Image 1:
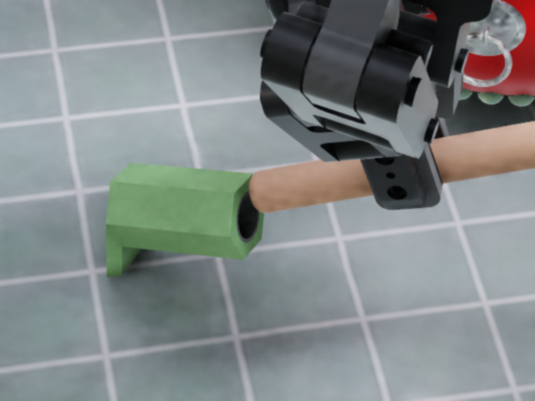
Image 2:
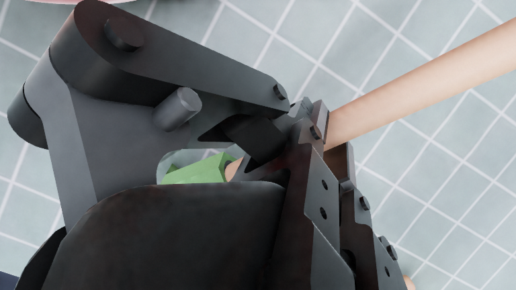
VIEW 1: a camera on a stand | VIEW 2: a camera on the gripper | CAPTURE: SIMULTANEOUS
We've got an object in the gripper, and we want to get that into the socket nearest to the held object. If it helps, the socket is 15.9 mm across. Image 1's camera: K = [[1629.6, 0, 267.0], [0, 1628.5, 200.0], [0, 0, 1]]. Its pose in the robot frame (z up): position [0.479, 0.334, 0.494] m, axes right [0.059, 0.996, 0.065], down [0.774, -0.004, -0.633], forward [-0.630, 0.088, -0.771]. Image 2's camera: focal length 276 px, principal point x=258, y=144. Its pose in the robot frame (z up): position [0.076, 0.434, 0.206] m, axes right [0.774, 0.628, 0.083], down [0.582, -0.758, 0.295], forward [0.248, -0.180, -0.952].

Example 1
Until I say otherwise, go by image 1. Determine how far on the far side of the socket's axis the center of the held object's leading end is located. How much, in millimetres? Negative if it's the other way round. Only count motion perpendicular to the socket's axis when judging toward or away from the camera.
-5.5
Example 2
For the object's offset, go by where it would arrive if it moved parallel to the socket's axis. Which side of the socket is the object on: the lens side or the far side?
the lens side
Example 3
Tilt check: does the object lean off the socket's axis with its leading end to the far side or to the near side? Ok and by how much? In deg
1 degree to the far side
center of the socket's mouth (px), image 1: x=248, y=216
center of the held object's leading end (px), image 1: x=255, y=193
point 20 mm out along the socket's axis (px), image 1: x=299, y=221
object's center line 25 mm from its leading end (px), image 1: x=320, y=182
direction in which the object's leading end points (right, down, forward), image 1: [-0.89, 0.15, 0.43]
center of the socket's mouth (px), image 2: x=232, y=174
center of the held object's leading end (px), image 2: x=232, y=176
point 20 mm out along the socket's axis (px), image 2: x=259, y=164
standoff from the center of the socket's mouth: 4.6 mm
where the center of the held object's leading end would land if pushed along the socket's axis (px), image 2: x=225, y=179
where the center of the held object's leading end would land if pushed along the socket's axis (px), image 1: x=243, y=192
